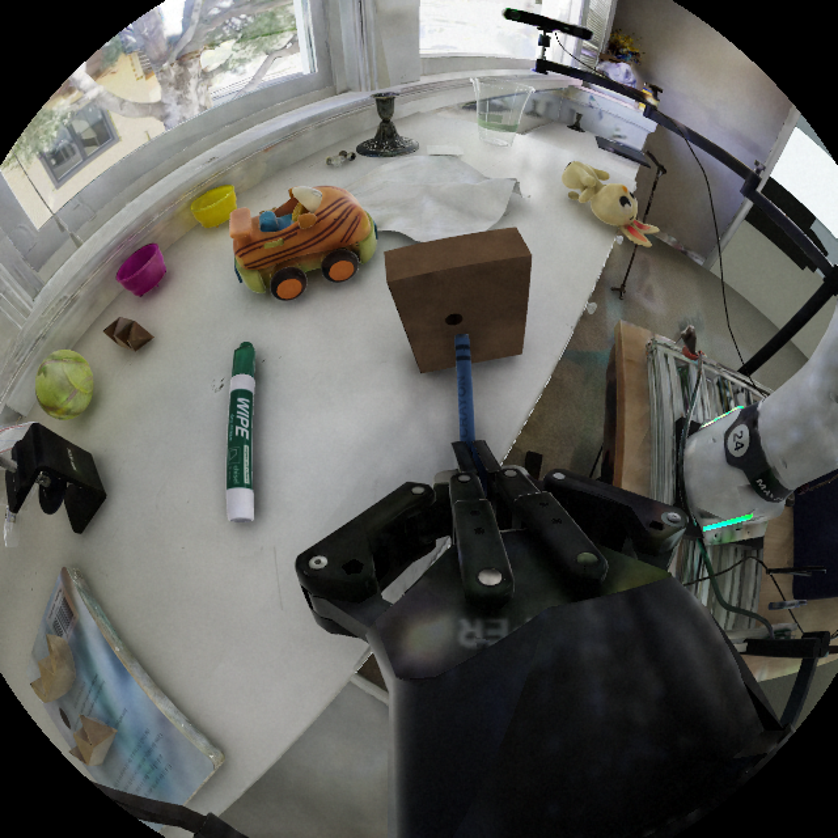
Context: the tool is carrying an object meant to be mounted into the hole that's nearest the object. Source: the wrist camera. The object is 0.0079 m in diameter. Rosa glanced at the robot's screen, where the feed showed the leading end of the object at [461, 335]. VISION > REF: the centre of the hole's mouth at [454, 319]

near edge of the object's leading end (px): [460, 333]
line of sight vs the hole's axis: 50°
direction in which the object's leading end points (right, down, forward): [-0.04, -1.00, 0.04]
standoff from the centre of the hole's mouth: 5.0 mm
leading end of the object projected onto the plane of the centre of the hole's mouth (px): [459, 327]
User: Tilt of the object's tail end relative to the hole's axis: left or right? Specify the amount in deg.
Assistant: 9° left
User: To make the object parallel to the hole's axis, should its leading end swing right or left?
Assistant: left
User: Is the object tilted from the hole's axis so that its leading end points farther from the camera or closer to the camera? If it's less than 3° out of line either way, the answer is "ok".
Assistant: closer
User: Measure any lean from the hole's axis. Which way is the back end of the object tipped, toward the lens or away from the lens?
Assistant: Away from the lens
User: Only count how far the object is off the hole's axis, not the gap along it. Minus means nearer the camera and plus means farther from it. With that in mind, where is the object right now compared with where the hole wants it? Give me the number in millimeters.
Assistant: +7.9 mm
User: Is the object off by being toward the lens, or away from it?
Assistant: Away from the lens, 7.9 mm.
